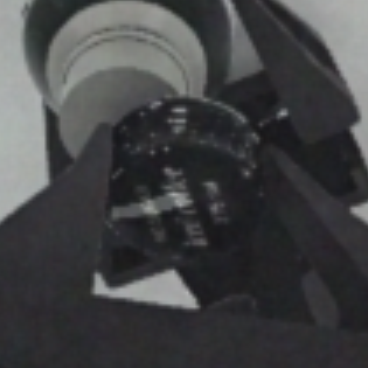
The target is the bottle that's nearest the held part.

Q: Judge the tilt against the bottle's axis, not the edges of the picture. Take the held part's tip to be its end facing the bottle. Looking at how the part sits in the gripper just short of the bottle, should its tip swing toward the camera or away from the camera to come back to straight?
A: Its tip should swing 10° away from the camera.

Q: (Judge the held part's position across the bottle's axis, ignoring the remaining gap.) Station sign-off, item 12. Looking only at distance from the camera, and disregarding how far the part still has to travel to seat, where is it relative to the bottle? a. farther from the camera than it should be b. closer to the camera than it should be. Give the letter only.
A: a

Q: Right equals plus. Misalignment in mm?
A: 14.2 mm

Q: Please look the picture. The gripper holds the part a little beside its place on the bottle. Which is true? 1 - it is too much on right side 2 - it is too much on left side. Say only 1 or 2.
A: 1
